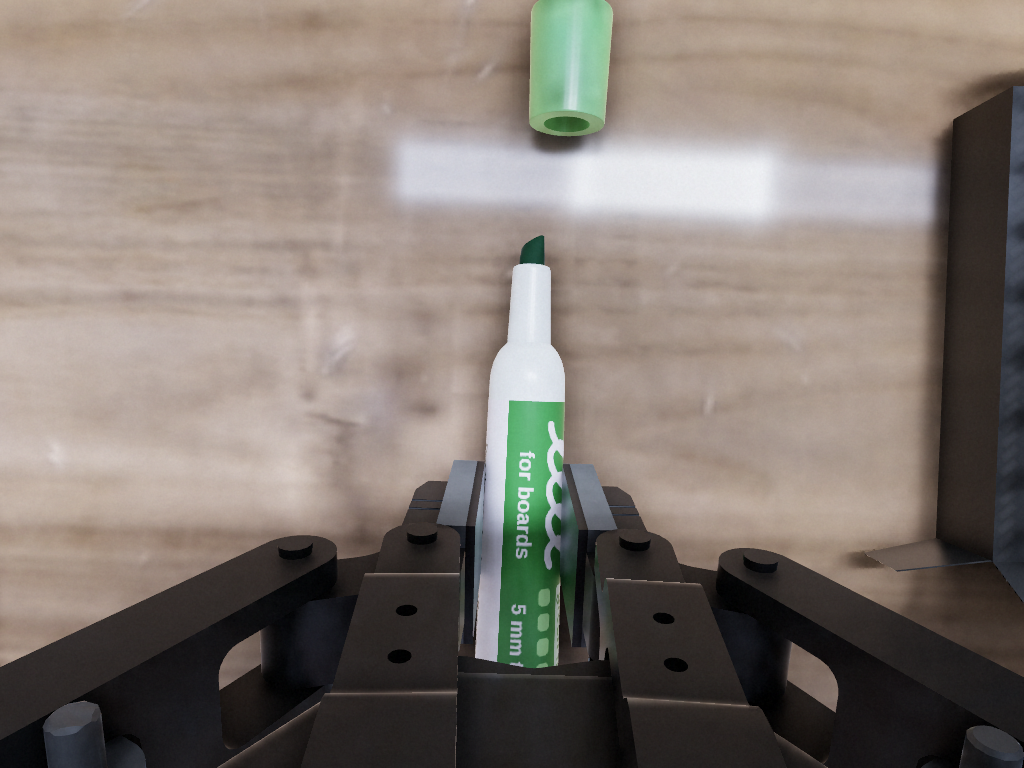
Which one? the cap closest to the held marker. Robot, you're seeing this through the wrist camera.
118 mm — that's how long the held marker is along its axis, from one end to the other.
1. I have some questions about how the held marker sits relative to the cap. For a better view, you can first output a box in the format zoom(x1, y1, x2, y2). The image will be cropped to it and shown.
zoom(360, 80, 720, 440)
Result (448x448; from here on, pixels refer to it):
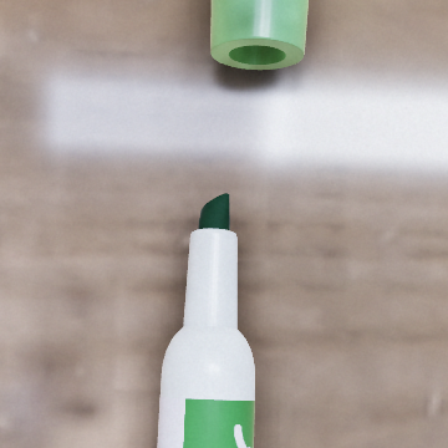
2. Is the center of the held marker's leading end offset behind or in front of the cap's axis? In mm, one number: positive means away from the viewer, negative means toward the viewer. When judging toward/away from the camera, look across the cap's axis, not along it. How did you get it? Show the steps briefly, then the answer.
Leading end at [220, 193], cap at [257, 55]
Gap along the axis ≈ 22.8 mm
Pushed straight in, it lands at [226, 59]
Its miss has a component of 5.1 px away from the viewer
Scale that way ≈ 1.98 px/mm
Offset = 5.1 / 1.98 = 2.6 mm
Answer: 2.6
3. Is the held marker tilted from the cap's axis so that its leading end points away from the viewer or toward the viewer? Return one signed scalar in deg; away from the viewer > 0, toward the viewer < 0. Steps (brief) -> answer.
If it were straight, the held marker would be seen about 80° from end-on
It's seen about 78° from end-on
Its back end leans 80 - 78 = 2° toward the viewer, so its leading end points away from the viewer
Answer: 2
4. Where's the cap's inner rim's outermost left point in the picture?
[228, 54]
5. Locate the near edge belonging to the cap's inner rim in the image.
[258, 45]
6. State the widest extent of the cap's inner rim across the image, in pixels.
57 px
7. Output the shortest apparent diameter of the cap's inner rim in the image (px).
19 px
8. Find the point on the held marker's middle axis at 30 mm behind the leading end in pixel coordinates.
[213, 369]
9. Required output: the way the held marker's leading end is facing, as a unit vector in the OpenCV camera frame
[0.04, -1.00, 0.01]
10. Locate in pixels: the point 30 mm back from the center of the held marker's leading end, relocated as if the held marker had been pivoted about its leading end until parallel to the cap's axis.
[212, 369]
